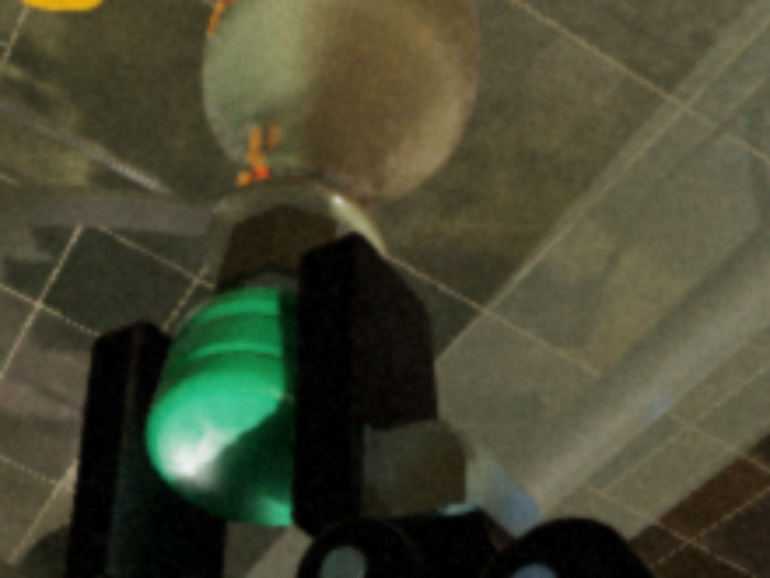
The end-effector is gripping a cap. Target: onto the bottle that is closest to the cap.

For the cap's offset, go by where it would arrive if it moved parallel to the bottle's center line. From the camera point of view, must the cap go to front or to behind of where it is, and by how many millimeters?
To behind, 1.7 mm
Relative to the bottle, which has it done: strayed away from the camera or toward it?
toward
